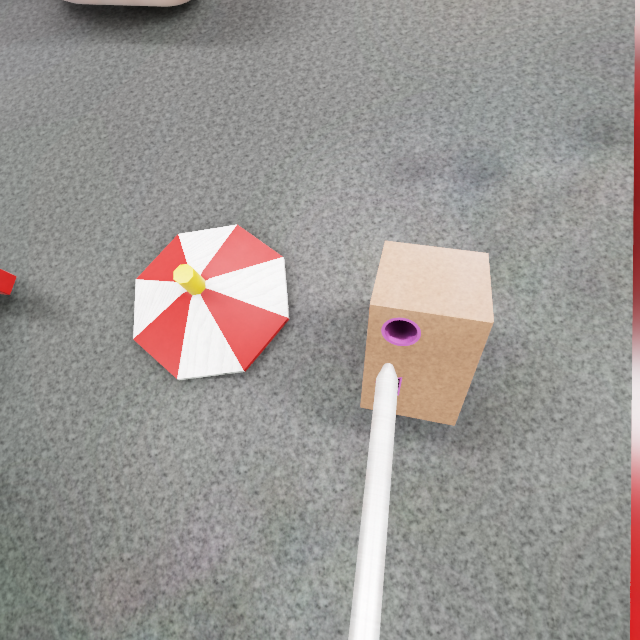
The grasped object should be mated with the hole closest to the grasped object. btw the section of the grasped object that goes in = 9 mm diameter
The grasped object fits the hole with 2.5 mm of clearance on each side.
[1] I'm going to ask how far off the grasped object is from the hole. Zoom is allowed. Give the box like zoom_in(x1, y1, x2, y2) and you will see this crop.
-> zoom_in(310, 280, 480, 450)
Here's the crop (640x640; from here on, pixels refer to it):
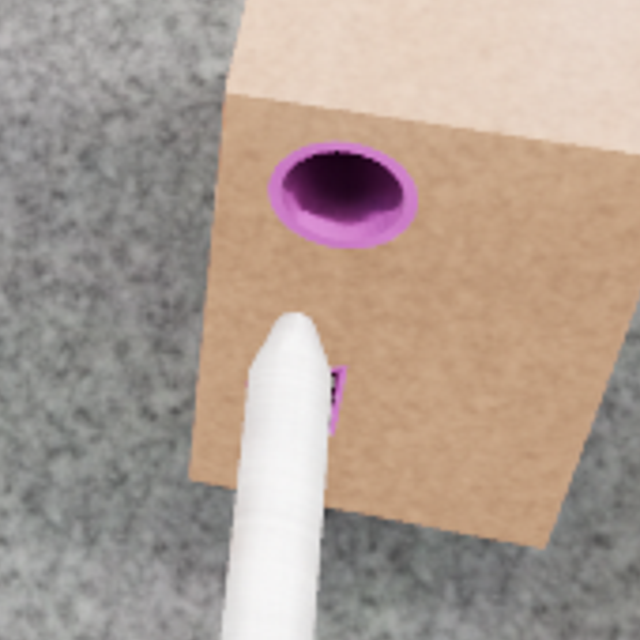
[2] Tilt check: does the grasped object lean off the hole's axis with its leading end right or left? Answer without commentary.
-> Left
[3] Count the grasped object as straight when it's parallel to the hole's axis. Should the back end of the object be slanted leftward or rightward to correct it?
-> It should be slanted leftward.
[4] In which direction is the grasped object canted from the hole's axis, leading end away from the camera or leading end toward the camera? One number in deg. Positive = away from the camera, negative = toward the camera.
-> -11
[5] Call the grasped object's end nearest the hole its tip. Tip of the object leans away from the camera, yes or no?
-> No
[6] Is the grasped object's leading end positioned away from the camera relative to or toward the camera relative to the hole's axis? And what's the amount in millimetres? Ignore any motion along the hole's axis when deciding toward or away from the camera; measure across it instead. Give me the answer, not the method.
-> 8 mm away
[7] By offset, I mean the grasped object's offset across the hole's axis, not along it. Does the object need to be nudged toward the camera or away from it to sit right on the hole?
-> Toward it
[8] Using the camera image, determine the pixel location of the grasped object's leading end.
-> (295, 320)
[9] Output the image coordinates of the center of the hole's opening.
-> (342, 196)
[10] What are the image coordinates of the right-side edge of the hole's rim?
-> (404, 206)
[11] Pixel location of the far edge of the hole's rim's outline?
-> (335, 239)
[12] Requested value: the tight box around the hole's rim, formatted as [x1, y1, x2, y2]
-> [281, 151, 405, 240]
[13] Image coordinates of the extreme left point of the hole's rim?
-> (281, 187)
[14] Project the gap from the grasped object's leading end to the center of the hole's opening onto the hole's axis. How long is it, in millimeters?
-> 13 mm
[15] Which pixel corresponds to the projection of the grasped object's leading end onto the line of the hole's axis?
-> (330, 278)
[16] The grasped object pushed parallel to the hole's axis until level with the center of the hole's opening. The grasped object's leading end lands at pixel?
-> (309, 239)
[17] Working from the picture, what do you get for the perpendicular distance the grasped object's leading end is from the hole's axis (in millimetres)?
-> 8
